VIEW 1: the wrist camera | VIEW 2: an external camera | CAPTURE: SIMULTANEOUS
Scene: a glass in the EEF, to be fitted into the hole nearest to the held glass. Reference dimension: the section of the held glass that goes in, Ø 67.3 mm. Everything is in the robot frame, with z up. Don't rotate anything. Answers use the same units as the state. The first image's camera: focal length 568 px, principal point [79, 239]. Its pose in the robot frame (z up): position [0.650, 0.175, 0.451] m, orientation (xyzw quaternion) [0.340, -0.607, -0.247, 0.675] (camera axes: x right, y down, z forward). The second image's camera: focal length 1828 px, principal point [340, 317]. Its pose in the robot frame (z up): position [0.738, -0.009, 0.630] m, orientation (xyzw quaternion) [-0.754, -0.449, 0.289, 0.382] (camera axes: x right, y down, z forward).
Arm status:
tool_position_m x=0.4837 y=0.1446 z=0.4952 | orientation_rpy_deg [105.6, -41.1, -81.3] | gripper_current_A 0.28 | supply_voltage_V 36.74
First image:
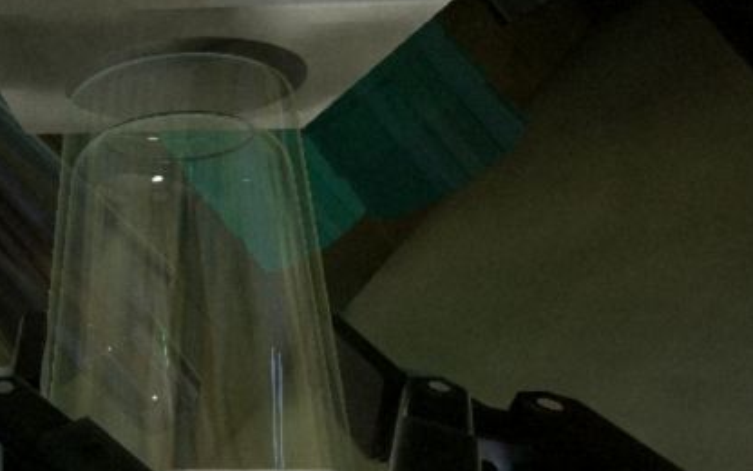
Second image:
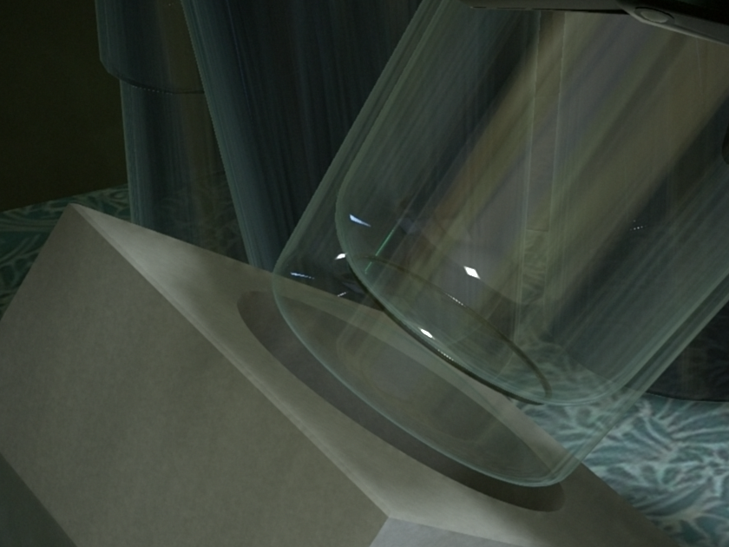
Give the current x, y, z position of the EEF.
x=0.4837 y=0.1446 z=0.4952
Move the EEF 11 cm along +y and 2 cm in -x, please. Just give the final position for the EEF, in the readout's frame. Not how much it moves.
x=0.4637 y=0.2546 z=0.4952
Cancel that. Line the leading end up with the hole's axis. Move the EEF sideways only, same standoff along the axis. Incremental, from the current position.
x=0.0014 y=-0.0009 z=0.0008
